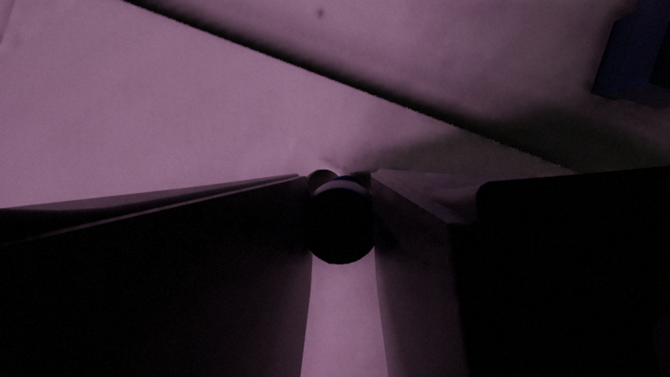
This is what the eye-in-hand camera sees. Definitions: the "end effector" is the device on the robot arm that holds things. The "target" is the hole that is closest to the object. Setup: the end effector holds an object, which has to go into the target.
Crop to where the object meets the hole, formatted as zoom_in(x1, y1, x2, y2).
zoom_in(270, 130, 410, 270)
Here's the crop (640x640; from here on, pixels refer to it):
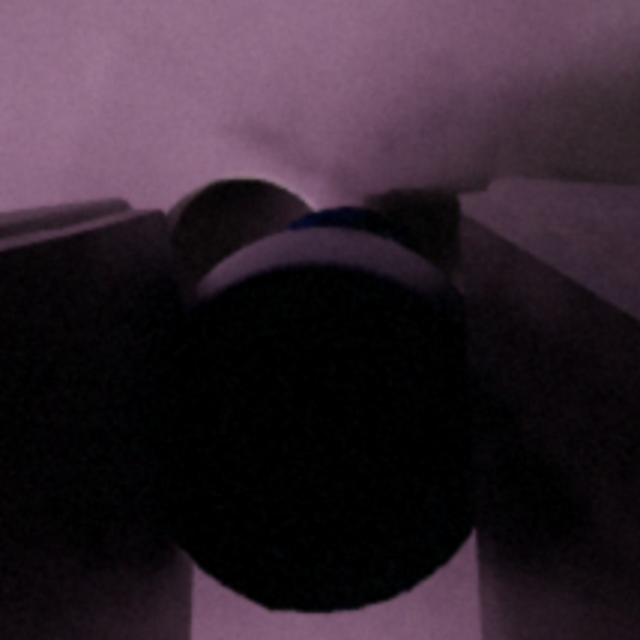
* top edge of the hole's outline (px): [243, 177]
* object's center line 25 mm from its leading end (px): [320, 422]

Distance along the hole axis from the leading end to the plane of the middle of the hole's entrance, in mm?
Can't tell exactly from nearly end-on: about 0 to 11 mm. A look from the side would help.
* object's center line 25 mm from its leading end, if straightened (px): [349, 340]
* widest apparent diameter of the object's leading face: 178 px
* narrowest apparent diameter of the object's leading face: 171 px

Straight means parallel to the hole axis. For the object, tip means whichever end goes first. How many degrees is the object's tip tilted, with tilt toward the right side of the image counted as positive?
2.3°

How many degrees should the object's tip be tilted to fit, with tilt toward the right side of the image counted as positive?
-2.3°
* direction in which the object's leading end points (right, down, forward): [0.05, -0.17, 0.98]
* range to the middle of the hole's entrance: 11.2 cm
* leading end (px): [345, 291]

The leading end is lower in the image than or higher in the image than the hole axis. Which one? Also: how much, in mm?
lower, 0.7 mm

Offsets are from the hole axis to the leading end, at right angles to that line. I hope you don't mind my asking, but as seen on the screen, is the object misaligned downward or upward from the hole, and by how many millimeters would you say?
Downward, 0.7 mm

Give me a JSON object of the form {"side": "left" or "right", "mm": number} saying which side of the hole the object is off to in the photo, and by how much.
{"side": "right", "mm": 4.7}

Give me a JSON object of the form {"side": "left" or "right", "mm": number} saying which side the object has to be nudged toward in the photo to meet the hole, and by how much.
{"side": "left", "mm": 4.7}
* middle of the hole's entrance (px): [243, 271]

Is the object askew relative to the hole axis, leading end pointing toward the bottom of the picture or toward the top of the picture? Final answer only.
up

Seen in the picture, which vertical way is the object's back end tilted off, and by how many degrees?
Down, 6.7°
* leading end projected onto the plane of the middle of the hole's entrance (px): [344, 286]
